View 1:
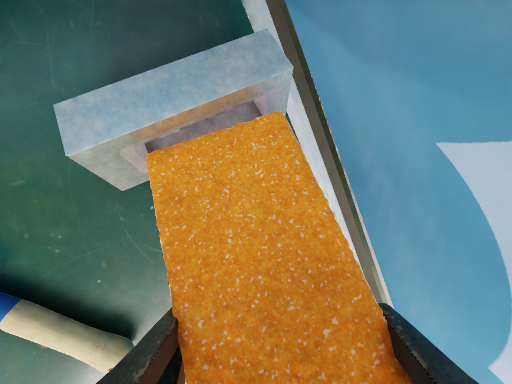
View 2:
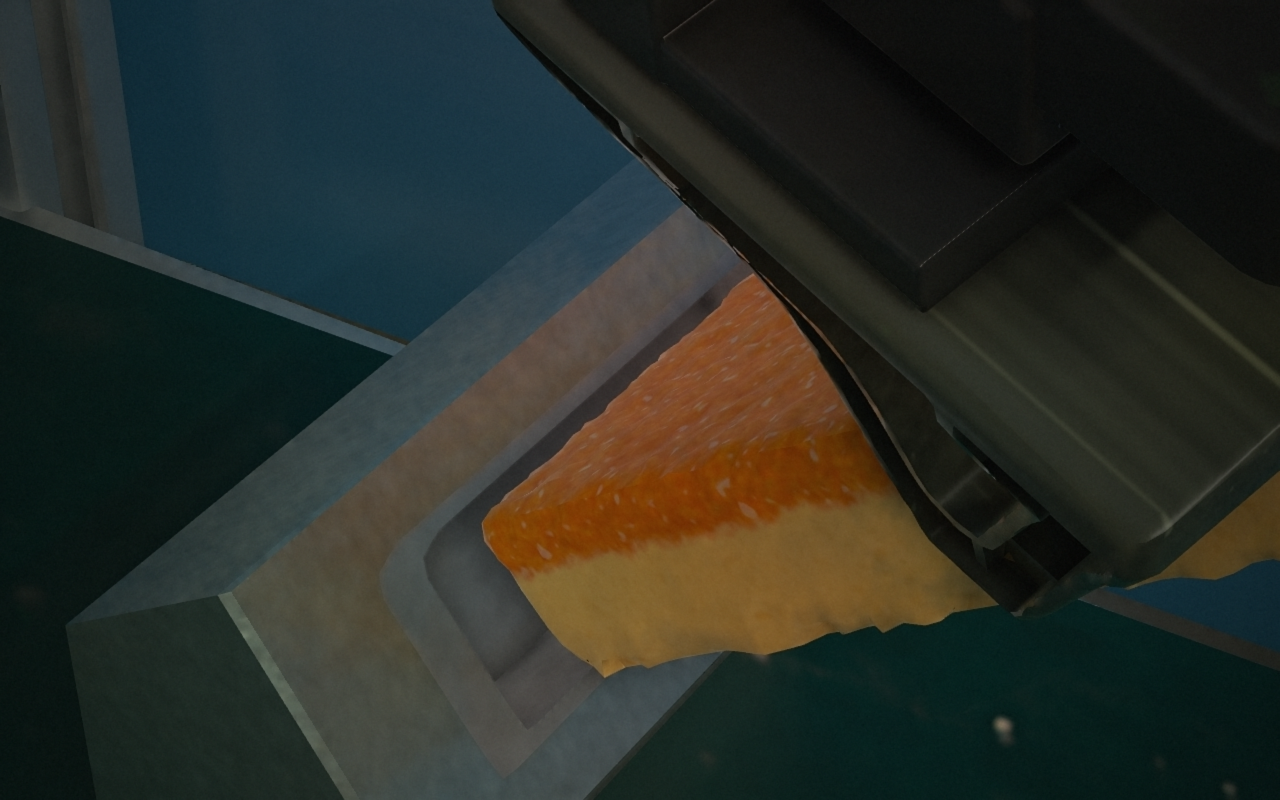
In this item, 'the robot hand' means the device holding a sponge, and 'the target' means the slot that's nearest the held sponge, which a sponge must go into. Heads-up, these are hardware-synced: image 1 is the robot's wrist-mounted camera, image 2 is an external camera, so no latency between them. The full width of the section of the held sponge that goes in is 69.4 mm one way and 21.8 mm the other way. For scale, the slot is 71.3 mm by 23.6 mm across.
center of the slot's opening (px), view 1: (207, 132)
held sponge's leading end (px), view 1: (218, 141)
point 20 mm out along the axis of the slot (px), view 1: (222, 163)
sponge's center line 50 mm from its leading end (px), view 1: (249, 233)
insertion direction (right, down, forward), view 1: [-0.43, -0.85, 0.30]
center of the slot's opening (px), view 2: (656, 467)
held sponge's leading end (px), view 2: (717, 422)
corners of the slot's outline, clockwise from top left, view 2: (413, 553), (774, 228), (863, 394), (523, 737)
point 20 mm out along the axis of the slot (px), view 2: (783, 440)
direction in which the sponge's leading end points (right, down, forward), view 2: [-0.57, 0.17, 0.81]
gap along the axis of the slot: 9 mm
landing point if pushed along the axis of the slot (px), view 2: (661, 434)
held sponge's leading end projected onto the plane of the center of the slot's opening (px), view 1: (212, 128)

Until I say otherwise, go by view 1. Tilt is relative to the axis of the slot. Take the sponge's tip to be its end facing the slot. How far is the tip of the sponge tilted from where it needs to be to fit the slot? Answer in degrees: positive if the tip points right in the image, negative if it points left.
+6.4°

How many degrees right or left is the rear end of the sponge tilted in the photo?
6.4° left.

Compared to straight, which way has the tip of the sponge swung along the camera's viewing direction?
Away from the camera

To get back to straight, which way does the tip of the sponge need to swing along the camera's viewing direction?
Toward the camera

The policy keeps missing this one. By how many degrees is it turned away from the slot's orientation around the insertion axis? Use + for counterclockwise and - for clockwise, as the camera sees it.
1.8°

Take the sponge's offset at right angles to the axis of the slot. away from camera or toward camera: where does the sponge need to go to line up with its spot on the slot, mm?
away from camera, 2 mm

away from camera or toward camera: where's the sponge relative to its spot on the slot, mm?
toward camera, 2 mm

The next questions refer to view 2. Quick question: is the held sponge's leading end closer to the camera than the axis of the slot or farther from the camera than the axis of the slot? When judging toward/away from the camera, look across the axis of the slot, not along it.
farther

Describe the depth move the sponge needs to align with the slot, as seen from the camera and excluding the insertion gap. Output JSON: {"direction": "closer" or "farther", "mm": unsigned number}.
{"direction": "closer", "mm": 2}
